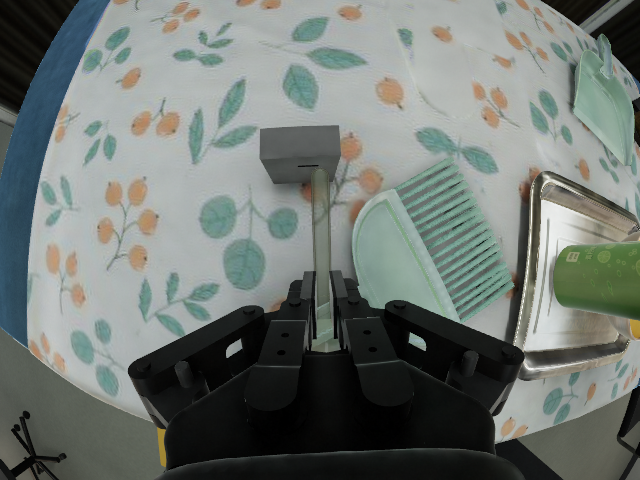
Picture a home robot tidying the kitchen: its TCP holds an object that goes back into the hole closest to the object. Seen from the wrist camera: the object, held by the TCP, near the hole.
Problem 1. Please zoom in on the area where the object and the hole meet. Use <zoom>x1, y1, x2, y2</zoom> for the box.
<zoom>280, 150, 380, 250</zoom>
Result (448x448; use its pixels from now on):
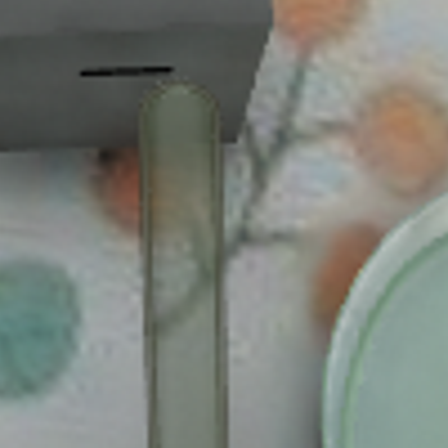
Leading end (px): [178, 80]
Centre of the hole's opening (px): [126, 71]
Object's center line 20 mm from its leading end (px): [182, 233]
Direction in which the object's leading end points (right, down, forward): [-0.03, -1.00, 0.02]
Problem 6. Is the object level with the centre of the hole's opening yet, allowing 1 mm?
Yes
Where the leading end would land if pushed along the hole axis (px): [178, 80]
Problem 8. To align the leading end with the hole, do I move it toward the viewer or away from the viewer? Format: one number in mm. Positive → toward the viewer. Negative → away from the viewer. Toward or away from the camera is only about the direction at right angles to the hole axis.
4.5
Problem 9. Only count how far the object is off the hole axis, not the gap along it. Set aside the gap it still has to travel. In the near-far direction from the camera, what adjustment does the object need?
Move it nearer the camera.
